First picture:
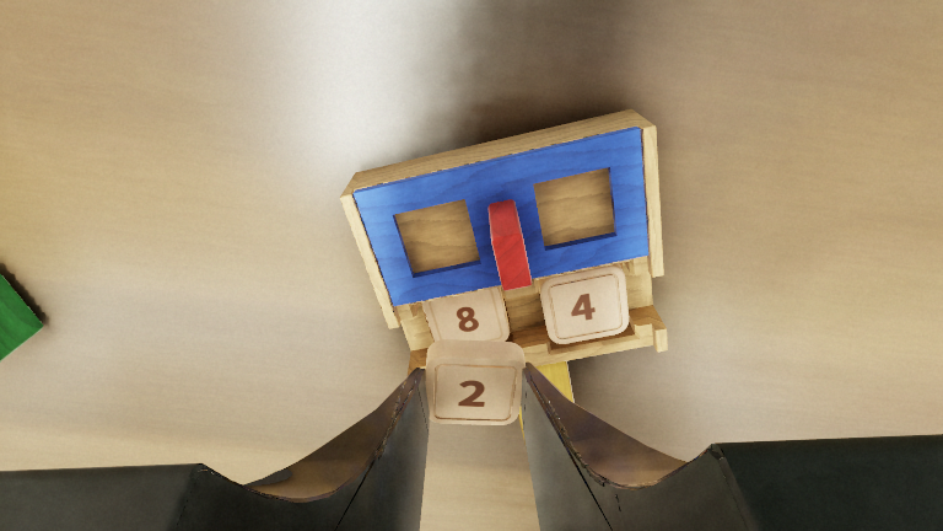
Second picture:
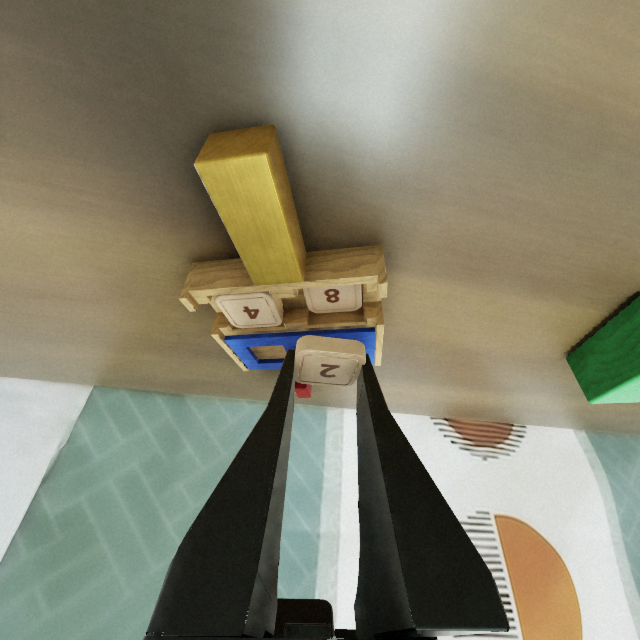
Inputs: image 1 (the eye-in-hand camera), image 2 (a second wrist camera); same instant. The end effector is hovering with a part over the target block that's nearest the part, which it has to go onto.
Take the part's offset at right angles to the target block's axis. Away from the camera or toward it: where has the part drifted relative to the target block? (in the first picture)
Toward it

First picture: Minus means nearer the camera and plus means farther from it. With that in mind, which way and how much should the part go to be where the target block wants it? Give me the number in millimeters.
+1.8 mm

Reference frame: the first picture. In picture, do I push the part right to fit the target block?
No

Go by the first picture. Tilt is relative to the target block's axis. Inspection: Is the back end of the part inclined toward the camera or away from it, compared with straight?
The back end is inclined 5.3° away from the camera.

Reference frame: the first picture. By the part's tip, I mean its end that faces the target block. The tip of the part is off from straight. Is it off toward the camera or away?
toward

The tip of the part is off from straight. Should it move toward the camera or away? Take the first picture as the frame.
away

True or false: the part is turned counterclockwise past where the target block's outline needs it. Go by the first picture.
False

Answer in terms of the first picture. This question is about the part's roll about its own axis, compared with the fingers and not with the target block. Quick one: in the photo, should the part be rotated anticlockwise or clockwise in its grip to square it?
It should be rotated anticlockwise in its grip.
